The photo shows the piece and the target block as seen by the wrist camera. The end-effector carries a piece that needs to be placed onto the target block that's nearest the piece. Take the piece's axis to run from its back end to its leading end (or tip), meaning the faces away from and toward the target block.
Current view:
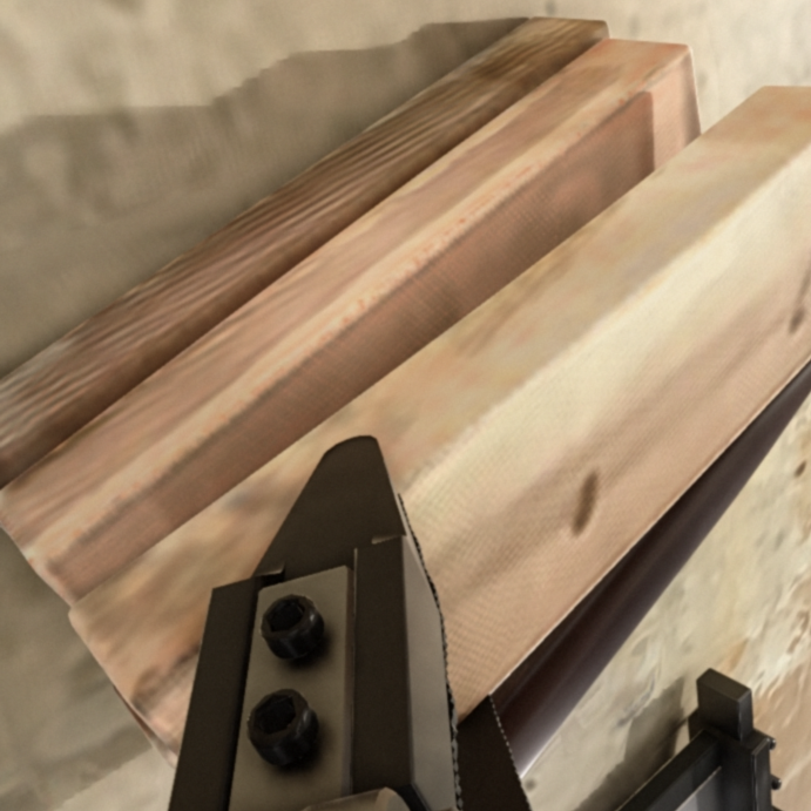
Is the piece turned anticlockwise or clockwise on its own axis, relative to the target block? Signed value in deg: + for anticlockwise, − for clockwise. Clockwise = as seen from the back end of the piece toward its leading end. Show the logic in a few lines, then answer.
Across its leading end, its midline runs from (146, 711) to (771, 179)
Matched to the target block, that would run from (166, 732) to (769, 156)
So it's rolled about 4° clockwise
Final answer: -4
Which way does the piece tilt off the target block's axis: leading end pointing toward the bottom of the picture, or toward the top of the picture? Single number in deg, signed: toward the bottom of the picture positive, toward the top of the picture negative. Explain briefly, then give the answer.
Leading end at (528, 386)
20 mm back along its center line: (616, 420)
If it were straight, that would be at (616, 427)
The difference has a component of 6.6 px toward the top of the picture
At about 6.17 px/mm, that's 6.6 / 6.17 = 1.1 mm
Its back end leans asin(1.1 / 20) = 3° that way, so its leading end points toward the bottom of the picture
Final answer: 3
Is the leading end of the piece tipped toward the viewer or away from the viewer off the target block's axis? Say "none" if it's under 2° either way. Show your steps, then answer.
Leading end at (528, 386)
20 mm back along its center line: (616, 420)
If it were straight, that would be at (616, 427)
The difference has a component of 3.4 px toward the viewer
At about 3.3 px/mm, that's 3.4 / 3.3 = 1.0 mm
Its back end leans asin(1.0 / 20) = 3° that way, so its leading end points away from the viewer
Final answer: Away
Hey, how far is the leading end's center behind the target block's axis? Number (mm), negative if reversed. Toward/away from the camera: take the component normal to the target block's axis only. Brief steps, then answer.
Leading end at (528, 386), target block at (465, 352)
Gap along the axis ≈ 15.3 mm
Pushed straight on, it lands at (470, 360)
Its miss has a component of 7.8 px away from the viewer
Scale that way ≈ 3.56 px/mm
Offset = 7.8 / 3.56 = 2.2 mm
Final answer: 2.2
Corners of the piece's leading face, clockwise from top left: (60, 609), (762, 79), (780, 268), (218, 796)
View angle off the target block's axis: 47°
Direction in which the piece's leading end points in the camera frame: [-0.65, -0.26, 0.71]
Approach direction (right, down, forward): [-0.66, -0.33, 0.68]
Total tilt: 4°
